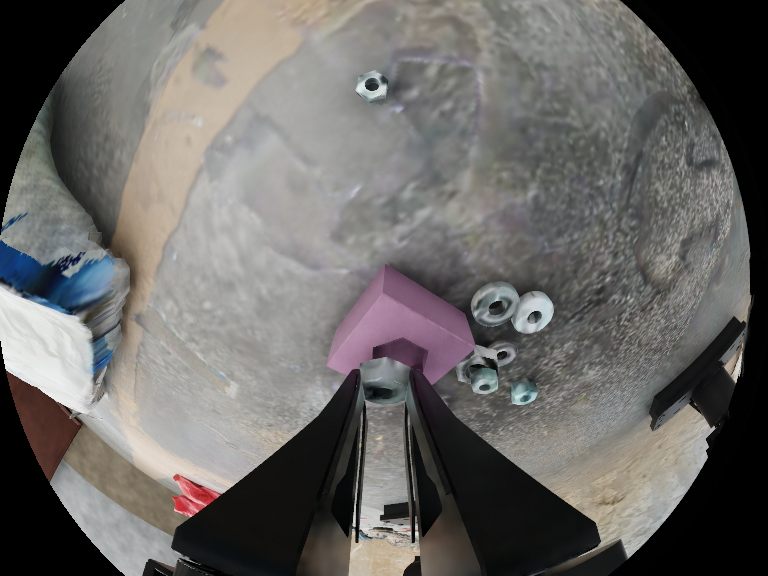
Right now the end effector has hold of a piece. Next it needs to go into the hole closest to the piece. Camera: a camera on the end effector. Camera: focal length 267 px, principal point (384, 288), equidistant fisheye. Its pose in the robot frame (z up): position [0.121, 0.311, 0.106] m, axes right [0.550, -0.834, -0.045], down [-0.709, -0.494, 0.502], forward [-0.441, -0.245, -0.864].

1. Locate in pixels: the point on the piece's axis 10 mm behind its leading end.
(383, 393)

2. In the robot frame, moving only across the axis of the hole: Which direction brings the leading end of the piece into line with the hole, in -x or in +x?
+x

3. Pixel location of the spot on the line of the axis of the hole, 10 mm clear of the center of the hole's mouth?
(398, 379)

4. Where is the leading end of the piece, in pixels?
(384, 371)

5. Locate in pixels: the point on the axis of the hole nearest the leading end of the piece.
(399, 371)

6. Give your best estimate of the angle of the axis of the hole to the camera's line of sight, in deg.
46°

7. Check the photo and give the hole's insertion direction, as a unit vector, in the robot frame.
[0.00, 0.00, -1.00]

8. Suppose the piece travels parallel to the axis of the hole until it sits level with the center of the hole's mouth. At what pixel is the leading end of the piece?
(385, 361)

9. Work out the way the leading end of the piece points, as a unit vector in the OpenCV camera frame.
[0.06, -0.62, 0.78]

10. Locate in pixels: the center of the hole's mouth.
(399, 360)

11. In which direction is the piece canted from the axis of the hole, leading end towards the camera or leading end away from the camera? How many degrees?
towards, 8°

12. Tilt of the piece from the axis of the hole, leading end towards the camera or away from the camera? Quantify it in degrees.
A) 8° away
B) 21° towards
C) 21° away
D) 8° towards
D

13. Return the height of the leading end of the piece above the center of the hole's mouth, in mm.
5.8 mm

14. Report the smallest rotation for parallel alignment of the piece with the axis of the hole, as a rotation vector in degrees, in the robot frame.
[-4, 8, 0]

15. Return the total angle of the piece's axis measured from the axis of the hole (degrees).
8°
